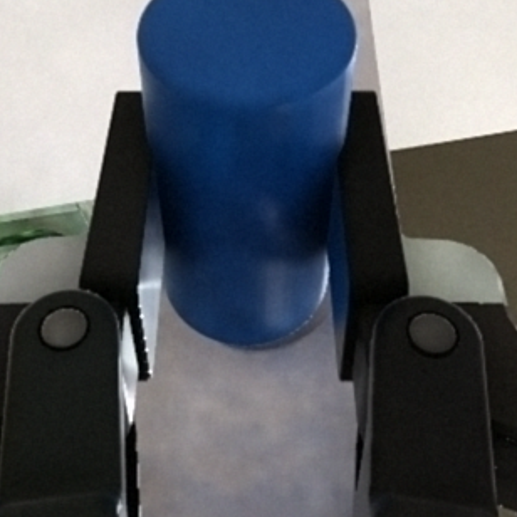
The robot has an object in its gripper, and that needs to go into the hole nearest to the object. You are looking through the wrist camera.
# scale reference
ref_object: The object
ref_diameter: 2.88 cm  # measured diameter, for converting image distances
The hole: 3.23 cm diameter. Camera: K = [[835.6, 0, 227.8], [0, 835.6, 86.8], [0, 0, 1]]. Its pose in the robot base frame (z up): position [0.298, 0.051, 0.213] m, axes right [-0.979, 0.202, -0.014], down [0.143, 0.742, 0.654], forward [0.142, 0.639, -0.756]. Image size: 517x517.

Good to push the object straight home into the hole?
No. Tilt the object's rear end 10° left and 6° to the far side, pivoting on its leading end. Move the object 3.0 mm right and 11.3 mm to the far side. Then push it straight in.

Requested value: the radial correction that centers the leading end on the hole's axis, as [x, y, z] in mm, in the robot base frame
[-0.3, 0.0, -11.7]

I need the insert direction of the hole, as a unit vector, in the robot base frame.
[0.00, 1.00, 0.00]

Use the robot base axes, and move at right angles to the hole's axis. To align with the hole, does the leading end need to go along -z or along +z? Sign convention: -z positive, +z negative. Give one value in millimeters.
11.7
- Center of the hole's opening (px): (262,278)
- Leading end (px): (244,274)
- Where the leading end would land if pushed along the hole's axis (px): (262,329)
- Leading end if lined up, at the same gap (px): (246,223)
